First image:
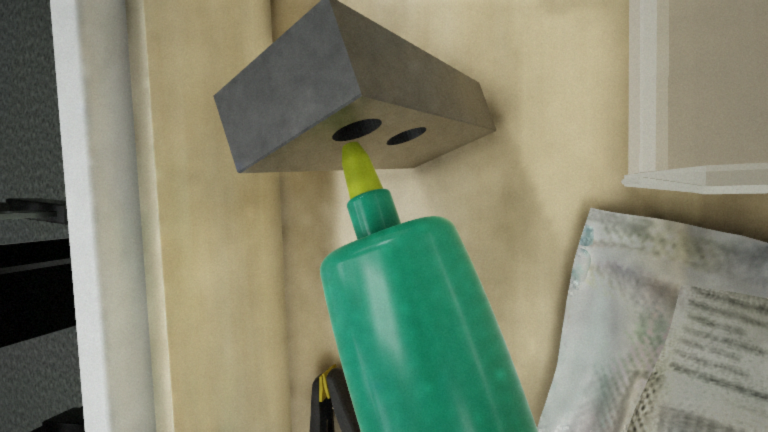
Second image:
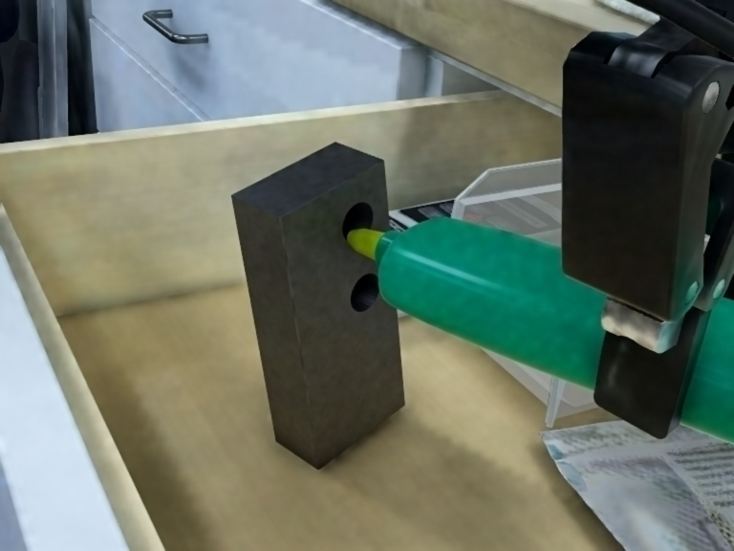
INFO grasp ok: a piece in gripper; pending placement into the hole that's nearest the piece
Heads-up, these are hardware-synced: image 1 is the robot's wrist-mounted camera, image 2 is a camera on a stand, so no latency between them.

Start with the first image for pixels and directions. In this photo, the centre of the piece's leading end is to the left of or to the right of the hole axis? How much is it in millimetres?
3.3 mm left
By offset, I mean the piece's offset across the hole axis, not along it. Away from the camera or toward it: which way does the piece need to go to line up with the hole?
toward
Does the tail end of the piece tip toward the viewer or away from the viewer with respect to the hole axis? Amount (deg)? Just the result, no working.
4.0° toward
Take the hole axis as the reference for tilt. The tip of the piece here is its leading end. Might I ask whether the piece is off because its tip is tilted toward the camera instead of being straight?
No
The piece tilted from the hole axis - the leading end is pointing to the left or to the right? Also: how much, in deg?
0.1° right
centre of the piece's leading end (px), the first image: [350, 144]
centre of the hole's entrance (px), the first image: [357, 130]
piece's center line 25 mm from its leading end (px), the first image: [376, 222]
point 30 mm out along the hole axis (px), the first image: [390, 228]
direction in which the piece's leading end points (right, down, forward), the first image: [-0.32, -0.94, 0.14]
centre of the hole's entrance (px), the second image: [358, 222]
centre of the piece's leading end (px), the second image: [351, 236]
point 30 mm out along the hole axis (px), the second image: [421, 250]
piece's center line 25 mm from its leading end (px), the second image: [405, 255]
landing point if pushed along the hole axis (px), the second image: [347, 234]
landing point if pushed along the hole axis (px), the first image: [348, 138]
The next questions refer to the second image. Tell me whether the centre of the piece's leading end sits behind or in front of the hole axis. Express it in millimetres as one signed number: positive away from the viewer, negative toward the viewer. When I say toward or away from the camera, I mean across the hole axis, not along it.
-2.5
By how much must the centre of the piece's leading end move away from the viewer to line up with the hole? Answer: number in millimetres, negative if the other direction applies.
2.5
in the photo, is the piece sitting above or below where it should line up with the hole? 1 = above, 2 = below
2
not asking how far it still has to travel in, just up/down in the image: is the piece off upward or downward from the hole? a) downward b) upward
a
